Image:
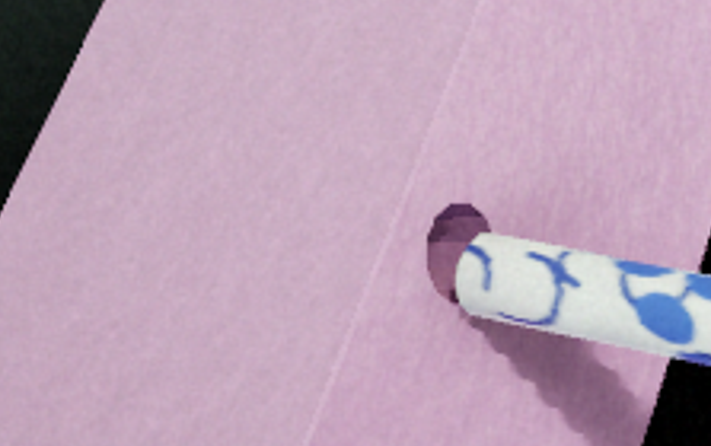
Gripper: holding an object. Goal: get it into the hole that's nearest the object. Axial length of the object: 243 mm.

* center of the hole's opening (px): (461, 253)
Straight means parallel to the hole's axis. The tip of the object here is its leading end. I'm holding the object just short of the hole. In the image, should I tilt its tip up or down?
Down
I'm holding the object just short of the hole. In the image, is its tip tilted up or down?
Up
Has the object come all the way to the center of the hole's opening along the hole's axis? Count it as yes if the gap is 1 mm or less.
yes
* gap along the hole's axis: 0.7 mm
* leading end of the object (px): (474, 272)
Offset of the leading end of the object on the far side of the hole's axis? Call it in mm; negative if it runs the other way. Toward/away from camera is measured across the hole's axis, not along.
+0.9
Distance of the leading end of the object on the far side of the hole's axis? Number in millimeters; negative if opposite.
+0.9
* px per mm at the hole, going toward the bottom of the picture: 11.7
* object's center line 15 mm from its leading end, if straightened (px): (607, 267)
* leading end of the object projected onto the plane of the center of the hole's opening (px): (468, 272)
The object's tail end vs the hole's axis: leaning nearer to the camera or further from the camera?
further
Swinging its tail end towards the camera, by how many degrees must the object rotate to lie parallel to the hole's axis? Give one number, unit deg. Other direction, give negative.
+7
